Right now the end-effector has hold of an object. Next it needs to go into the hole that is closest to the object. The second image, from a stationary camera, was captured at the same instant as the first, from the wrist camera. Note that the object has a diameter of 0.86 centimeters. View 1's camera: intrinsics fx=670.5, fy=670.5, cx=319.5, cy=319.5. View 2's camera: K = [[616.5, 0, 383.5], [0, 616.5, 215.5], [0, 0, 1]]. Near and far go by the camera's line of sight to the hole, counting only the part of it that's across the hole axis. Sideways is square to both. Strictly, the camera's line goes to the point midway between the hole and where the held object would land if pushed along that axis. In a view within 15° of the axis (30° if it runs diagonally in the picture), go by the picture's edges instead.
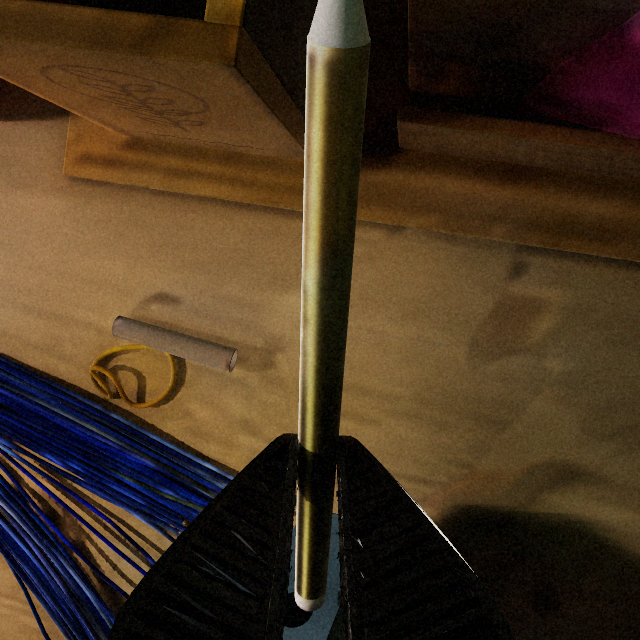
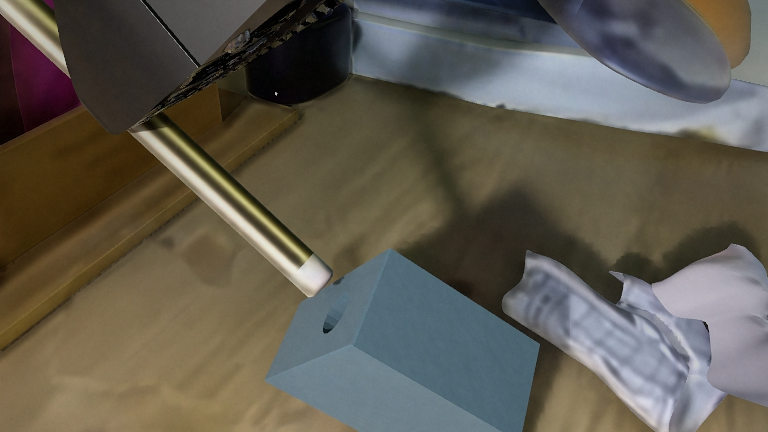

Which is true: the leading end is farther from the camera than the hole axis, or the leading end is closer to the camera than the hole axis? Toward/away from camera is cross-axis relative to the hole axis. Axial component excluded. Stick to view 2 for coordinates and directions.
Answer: farther
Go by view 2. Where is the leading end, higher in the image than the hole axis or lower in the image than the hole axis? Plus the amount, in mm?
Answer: higher, 3.7 mm
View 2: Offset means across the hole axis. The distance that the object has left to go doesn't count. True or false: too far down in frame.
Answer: False
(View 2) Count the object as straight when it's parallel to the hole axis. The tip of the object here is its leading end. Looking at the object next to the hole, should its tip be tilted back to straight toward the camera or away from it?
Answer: Its tip should be tilted back away from the camera.
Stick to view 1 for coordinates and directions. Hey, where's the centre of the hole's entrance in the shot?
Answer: (295, 609)
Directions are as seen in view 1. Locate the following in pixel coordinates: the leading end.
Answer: (310, 597)
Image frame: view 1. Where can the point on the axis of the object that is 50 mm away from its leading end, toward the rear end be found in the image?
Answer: (315, 487)
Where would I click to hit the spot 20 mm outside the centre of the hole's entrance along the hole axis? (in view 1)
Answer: (277, 568)
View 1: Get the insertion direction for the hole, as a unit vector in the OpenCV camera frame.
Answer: [0.21, 0.79, 0.58]
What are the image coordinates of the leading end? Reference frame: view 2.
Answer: (323, 285)
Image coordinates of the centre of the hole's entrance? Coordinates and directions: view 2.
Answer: (336, 312)
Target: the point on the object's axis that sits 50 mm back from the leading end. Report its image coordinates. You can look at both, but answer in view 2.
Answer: (161, 136)
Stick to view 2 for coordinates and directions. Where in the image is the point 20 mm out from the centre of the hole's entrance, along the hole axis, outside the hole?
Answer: (261, 268)
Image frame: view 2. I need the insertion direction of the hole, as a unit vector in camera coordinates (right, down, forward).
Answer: [0.80, 0.53, 0.28]
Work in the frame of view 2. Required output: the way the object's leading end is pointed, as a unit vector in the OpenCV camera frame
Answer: [0.72, 0.69, 0.10]
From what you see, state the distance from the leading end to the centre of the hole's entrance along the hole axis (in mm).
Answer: 4.9 mm
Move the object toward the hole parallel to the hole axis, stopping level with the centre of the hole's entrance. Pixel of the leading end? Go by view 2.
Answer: (340, 296)
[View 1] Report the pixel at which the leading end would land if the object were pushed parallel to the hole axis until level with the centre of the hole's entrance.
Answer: (313, 607)
